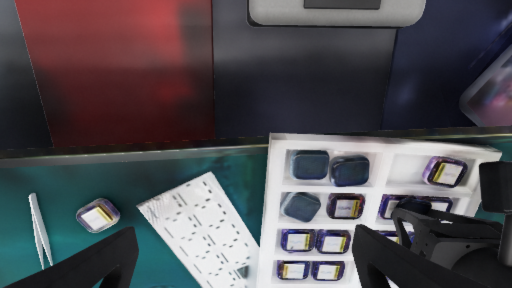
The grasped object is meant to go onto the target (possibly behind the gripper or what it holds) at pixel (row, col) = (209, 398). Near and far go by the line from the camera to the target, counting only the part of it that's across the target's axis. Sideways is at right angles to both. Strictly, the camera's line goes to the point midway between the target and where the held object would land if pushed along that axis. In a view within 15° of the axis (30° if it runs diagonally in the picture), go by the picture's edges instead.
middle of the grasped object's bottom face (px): (410, 210)
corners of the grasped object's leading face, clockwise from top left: (401, 196), (434, 202), (419, 223), (387, 219)
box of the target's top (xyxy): [384, 200, 411, 218]
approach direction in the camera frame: [-0.04, -0.38, 0.92]
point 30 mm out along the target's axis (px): (411, 225)
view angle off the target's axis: 46°
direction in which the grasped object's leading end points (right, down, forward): [-0.03, -0.50, 0.87]
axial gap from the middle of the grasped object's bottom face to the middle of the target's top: 4 mm
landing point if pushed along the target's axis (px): (409, 209)
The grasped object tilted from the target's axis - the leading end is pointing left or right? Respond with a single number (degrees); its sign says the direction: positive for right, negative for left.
5
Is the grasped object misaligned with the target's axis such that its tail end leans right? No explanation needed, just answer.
no
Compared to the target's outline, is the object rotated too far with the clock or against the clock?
with
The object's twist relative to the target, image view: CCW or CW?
CW
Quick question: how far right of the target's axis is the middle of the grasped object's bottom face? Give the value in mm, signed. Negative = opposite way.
11
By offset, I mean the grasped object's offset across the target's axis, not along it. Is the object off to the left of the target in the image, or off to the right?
It's off to the right.
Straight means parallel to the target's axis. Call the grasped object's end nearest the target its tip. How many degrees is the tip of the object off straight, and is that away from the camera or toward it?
5°, toward the camera
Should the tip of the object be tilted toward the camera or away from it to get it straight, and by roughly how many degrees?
Away from the camera, 5°
